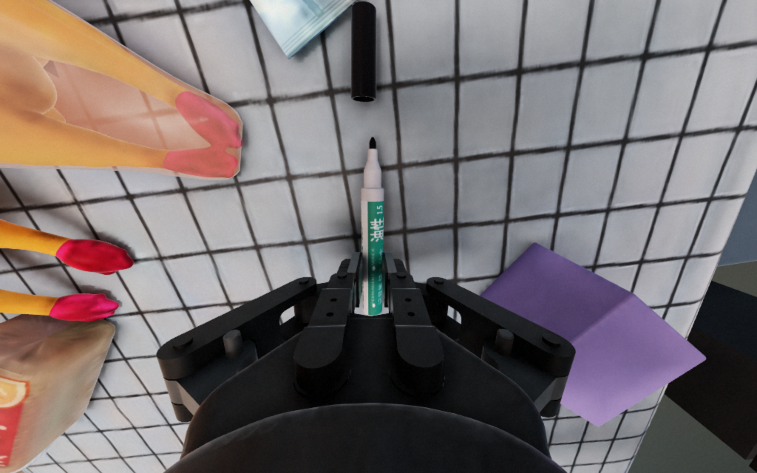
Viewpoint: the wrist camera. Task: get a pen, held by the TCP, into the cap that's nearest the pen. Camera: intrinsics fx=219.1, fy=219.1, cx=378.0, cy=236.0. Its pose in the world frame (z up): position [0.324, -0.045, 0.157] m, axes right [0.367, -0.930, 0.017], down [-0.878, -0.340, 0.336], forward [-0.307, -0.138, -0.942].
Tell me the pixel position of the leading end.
(372, 137)
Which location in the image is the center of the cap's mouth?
(363, 99)
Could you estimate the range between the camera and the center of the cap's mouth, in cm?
15.3 cm
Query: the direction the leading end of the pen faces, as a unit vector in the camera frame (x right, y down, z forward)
[0.01, -0.97, -0.24]
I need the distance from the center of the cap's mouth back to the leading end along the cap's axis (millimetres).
20.3 mm
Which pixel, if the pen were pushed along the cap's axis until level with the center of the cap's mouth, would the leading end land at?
(373, 100)
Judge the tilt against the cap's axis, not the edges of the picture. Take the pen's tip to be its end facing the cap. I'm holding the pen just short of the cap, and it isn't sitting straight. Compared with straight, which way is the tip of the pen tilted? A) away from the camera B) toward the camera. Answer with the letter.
A
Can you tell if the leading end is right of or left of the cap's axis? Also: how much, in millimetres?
right, 5.5 mm
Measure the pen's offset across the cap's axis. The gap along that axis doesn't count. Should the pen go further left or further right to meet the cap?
left
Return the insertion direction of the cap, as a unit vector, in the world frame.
[0.94, 0.35, 0.00]
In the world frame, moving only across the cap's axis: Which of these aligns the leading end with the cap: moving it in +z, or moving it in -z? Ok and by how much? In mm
Unclear from this view: somewhere between 2.0 mm -z and 8.0 mm +z. A closer look or another angle would help.
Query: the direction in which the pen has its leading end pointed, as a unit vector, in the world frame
[0.93, 0.36, -0.10]
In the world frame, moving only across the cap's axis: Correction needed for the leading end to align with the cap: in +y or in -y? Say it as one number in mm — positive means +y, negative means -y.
+5.1
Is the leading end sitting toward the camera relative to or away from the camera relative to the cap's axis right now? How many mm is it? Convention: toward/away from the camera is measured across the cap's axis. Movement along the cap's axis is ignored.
Hard to tell from this view: probably between 6.0 mm toward and 4.0 mm away. I'd look again from closer, or from another side.
